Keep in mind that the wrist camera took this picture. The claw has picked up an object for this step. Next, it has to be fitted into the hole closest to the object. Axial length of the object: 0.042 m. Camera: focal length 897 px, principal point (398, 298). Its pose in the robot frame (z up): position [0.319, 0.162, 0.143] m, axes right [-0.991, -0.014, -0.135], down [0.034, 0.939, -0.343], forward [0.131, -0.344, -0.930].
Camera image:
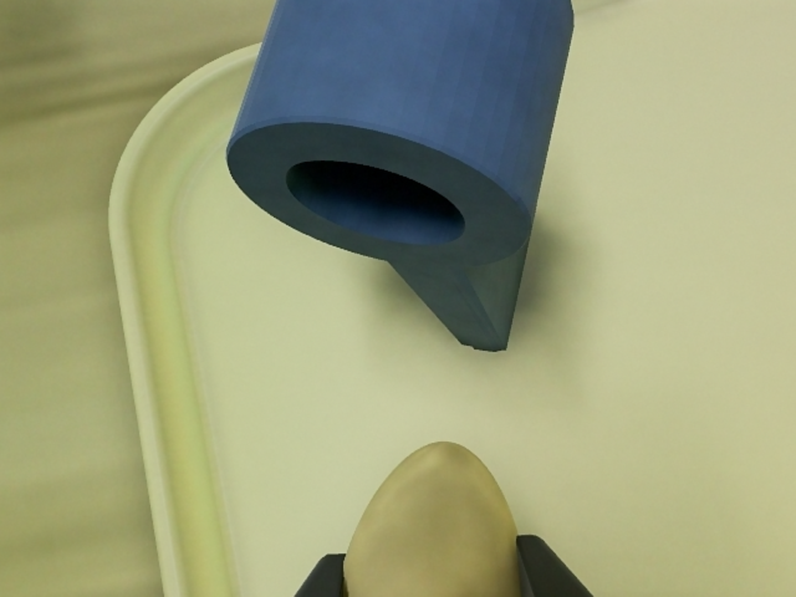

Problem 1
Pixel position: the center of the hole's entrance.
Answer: (376, 205)
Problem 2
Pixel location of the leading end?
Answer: (447, 442)
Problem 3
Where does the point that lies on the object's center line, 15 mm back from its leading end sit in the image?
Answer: (437, 564)
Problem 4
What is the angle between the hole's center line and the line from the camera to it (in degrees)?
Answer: 66.8°
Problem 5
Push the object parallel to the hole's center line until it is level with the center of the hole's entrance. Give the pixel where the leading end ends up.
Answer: (491, 244)
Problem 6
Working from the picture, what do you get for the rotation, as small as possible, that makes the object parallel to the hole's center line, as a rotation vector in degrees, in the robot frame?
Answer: [-4, 1, -9]
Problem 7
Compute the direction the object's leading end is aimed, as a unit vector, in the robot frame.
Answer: [-0.08, -0.99, -0.07]
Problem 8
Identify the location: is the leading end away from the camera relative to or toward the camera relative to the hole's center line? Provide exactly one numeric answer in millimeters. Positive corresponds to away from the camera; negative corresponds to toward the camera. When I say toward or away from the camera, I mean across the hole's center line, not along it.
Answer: 3.8
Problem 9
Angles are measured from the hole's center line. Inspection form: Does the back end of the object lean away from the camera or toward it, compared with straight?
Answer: The back end leans 5.5° toward the camera.
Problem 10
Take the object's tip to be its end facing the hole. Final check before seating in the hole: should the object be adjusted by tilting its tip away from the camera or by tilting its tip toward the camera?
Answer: It should be adjusted by tilting its tip 5.5° toward the camera.
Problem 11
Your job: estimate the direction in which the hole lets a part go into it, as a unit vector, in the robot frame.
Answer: [-0.22, -0.97, 0.00]
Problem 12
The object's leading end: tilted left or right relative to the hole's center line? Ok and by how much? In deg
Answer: Left, 7.7°
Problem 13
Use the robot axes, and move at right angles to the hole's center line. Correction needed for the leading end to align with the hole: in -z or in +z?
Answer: +z
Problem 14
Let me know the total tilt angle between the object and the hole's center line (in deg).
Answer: 9.4°
